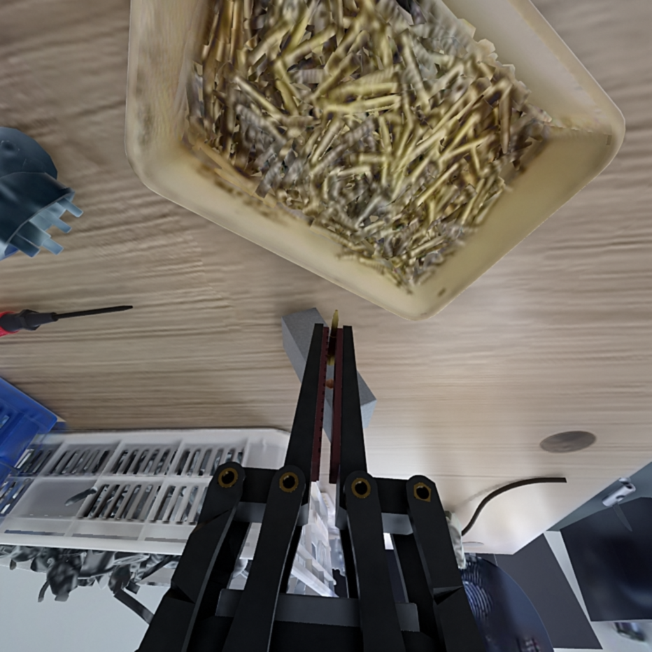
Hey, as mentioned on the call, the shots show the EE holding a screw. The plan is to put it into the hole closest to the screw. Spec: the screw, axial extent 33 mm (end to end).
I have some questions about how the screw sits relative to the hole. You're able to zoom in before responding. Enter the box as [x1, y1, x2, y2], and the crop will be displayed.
[240, 300, 390, 450]
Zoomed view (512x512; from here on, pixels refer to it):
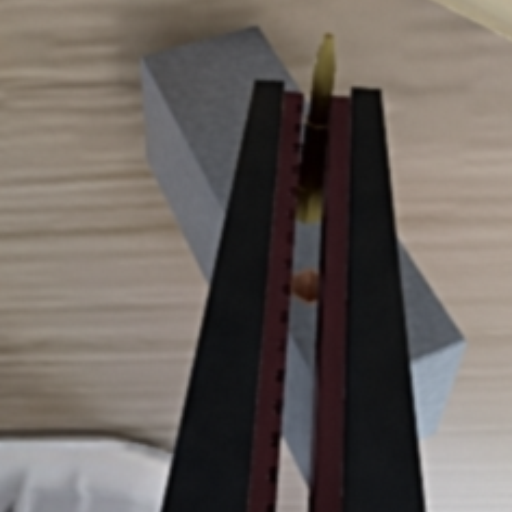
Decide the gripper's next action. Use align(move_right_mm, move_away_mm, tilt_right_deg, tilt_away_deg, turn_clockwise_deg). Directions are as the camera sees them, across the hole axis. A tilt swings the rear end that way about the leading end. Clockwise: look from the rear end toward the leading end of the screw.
align(2.1, 7.3, 0, -16, 0)
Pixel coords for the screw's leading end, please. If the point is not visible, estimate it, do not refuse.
(307, 213)
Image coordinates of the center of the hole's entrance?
(309, 286)
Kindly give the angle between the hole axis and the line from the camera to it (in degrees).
34 degrees
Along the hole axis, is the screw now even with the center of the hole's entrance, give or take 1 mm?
no
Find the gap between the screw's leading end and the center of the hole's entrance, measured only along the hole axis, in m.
0.032 m
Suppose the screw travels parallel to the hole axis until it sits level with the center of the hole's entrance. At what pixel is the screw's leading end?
(294, 317)
